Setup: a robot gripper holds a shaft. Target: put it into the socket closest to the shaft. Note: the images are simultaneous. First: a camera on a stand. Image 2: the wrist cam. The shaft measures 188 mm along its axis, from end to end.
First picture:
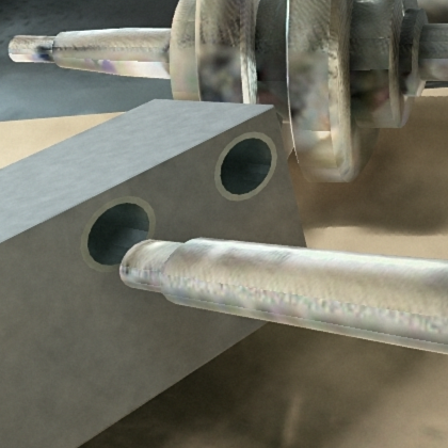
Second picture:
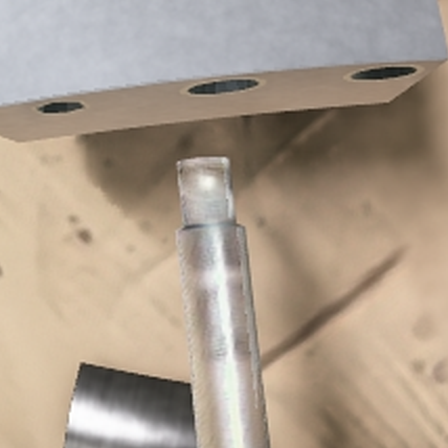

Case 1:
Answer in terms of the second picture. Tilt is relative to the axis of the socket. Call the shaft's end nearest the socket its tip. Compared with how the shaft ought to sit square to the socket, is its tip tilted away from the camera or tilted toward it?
Away from the camera

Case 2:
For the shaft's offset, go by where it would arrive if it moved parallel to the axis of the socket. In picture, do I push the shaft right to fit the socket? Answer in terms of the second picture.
Yes

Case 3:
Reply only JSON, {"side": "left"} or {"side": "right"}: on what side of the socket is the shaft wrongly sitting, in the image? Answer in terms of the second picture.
{"side": "left"}

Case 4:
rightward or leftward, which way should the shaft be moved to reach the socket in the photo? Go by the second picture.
rightward

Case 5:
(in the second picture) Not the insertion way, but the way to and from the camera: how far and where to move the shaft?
1.4 mm closer to the camera

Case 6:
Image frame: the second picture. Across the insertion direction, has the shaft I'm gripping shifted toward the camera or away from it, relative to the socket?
It has shifted away from the camera.

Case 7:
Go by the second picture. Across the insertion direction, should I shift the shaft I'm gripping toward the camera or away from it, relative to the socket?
I should shift it toward the camera.
